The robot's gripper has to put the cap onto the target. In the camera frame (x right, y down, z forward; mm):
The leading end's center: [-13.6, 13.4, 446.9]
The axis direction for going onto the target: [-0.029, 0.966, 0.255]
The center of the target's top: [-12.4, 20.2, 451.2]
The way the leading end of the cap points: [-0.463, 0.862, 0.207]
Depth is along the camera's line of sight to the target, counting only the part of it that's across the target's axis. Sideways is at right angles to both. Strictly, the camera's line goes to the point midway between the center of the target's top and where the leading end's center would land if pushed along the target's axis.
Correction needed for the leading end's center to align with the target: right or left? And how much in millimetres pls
Right, 1 mm

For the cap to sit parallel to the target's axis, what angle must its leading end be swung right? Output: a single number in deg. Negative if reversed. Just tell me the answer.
26.0

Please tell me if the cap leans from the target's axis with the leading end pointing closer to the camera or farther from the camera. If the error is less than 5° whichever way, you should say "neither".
neither

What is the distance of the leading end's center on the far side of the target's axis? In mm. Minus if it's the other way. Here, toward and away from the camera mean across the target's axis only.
-2
